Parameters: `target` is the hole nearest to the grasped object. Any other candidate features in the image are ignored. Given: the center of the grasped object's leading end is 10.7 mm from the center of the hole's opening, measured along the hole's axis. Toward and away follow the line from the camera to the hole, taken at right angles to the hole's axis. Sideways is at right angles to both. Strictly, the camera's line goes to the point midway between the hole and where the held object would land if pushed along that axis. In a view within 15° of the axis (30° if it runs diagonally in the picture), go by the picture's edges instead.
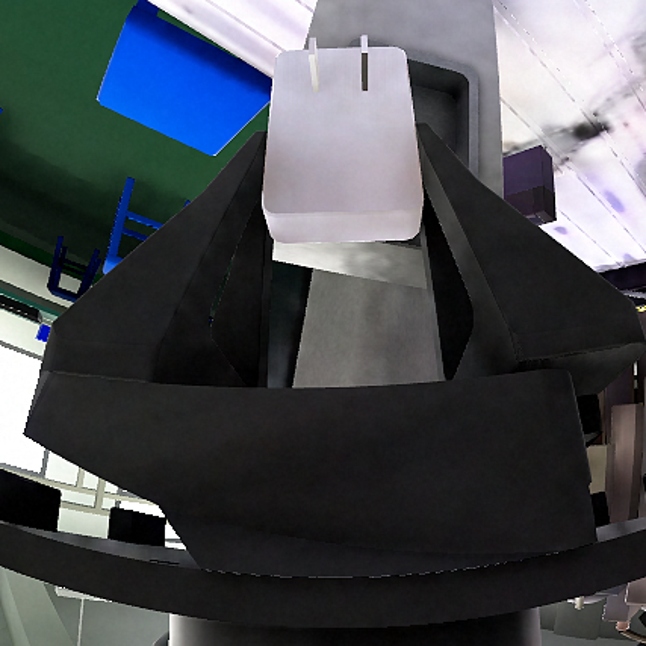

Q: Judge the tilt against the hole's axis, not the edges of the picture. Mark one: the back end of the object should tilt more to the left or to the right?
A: right
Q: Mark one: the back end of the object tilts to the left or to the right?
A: left
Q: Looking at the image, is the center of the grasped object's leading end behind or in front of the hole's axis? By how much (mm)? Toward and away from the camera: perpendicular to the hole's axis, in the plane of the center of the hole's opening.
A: in front, 26.0 mm
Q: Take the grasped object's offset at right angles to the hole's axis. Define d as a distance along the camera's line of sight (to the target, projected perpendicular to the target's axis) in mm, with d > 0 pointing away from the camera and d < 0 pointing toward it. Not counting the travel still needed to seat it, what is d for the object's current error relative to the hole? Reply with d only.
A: -26.0
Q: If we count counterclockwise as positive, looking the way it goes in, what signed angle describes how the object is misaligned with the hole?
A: 9°
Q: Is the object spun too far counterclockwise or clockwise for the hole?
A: Counterclockwise
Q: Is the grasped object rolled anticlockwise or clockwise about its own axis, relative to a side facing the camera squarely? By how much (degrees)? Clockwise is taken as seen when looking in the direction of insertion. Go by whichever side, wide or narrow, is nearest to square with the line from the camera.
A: clockwise, 2°
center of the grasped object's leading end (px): (343, 152)
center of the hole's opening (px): (409, 125)
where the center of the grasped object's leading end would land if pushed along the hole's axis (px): (336, 170)
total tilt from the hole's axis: 13°
